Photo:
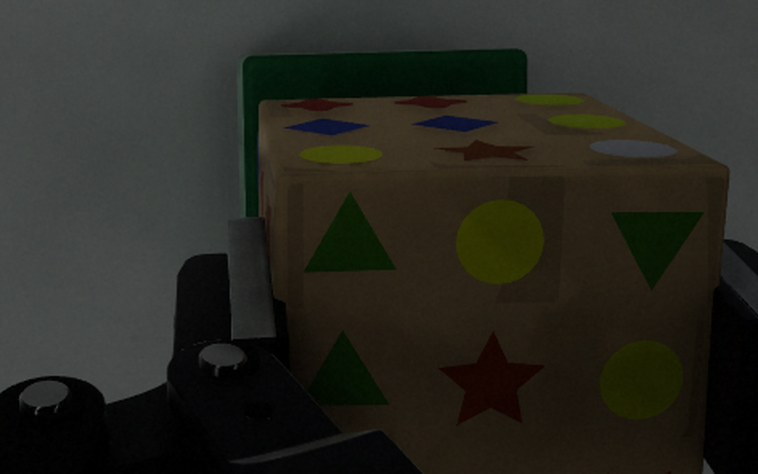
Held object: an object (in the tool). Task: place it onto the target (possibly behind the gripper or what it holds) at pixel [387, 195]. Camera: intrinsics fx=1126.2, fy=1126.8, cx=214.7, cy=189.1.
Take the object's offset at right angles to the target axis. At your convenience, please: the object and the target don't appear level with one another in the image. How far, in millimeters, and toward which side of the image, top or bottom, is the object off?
Toward the bottom, 8 mm
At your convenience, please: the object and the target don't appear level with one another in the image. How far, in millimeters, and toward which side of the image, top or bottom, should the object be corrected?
Toward the top, 8 mm
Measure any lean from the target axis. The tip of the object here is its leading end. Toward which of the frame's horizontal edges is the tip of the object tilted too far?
Toward the top edge
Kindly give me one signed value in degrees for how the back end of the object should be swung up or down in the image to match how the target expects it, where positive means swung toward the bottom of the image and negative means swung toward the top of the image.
-7.0°
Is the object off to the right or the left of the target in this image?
The right
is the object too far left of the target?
no
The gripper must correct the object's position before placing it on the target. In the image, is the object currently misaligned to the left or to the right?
To the right
